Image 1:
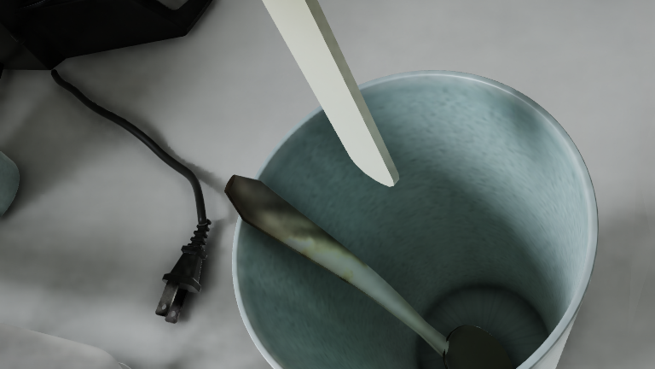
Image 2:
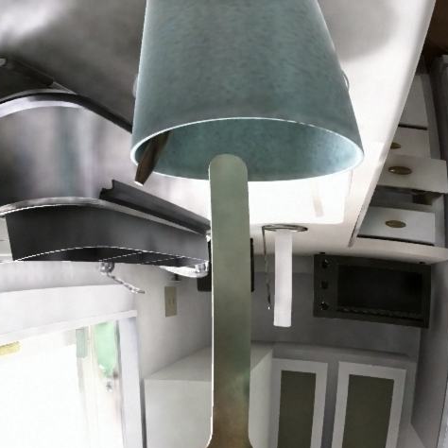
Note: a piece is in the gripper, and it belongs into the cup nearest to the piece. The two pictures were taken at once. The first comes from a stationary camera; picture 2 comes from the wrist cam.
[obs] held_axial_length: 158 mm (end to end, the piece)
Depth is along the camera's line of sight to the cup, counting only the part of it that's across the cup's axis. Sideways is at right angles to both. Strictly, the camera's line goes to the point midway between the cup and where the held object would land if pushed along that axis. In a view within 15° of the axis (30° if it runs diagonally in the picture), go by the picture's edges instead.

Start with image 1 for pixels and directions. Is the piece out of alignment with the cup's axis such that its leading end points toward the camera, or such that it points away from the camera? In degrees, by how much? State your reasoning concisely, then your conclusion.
If it were straight, the piece would be seen about 33° from end-on
It's seen about 36° from end-on
Its rear end leans 36 - 33 = 3° away from the camera, so its leading end points toward the camera
=> 3° toward

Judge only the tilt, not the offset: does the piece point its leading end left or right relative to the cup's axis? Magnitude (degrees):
3° left

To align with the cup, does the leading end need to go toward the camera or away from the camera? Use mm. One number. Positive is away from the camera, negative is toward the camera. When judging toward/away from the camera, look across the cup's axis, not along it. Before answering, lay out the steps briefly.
Image 1: leading end at [380, 178], cup at [395, 221]
Image 2: leading end at [227, 155], cup at [247, 157]
Let g be the gap along the axis, d the offset away from image 1's camera, and s the offset to the right in image 1
s ≈ 2.7 mm
In image 1 it looks 11.0 mm out along the axis: 0.49 g + 0.87 d - 0.02 s = 11.0
In image 2 it looks -0.8 mm out along the axis: 0.96 g - 0.18 d - 0.23 s = -0.8
Solving: g = 2.0 mm, d = 11.6 mm
=> -11.6
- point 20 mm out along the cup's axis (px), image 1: [370, 183]
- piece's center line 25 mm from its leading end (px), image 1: [349, 117]
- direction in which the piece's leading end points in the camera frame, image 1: [0.34, 0.52, 0.79]
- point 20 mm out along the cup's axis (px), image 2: [250, 204]
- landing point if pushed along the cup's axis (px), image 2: [226, 150]
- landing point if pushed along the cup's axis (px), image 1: [382, 182]
